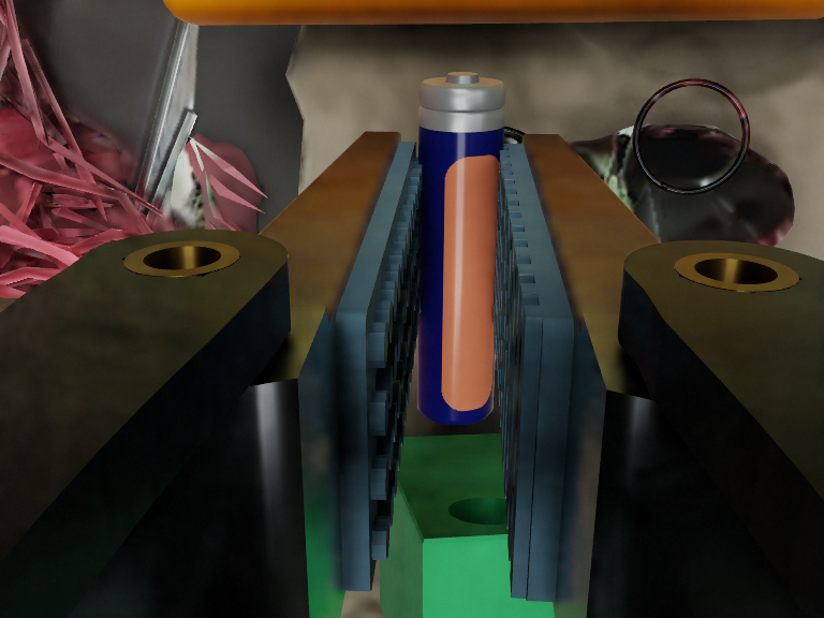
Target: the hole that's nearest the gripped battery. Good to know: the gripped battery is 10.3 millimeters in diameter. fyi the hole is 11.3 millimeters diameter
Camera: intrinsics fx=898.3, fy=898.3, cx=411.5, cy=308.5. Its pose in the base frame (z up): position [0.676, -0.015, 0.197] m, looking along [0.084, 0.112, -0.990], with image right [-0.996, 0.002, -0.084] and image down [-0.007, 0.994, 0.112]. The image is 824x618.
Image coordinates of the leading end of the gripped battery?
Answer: [455, 409]

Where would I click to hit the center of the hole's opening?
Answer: [488, 510]

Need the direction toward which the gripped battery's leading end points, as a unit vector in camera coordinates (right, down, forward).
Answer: [0.00, 0.93, 0.37]

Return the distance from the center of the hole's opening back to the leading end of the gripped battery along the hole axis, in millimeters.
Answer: 14.4 mm

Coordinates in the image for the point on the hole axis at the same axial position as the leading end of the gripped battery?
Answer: [489, 408]

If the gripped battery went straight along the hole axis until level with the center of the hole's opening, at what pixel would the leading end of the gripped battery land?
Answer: [454, 511]

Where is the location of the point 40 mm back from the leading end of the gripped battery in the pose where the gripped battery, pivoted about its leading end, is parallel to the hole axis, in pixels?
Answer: [456, 109]

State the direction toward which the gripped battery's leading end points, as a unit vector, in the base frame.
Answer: [0.03, 0.96, -0.26]

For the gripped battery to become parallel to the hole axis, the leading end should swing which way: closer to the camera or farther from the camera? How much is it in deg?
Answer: closer, 15°

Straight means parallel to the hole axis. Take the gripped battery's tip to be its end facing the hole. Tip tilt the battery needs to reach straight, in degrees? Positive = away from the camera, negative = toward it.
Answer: -15°

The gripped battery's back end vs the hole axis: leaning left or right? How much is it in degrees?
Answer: right, 1°

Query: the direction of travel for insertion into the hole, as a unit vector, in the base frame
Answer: [0.00, 1.00, 0.00]

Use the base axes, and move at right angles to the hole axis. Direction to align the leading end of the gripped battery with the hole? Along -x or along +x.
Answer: -x

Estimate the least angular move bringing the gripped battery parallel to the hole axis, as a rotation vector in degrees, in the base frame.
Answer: [15, 0, 2]
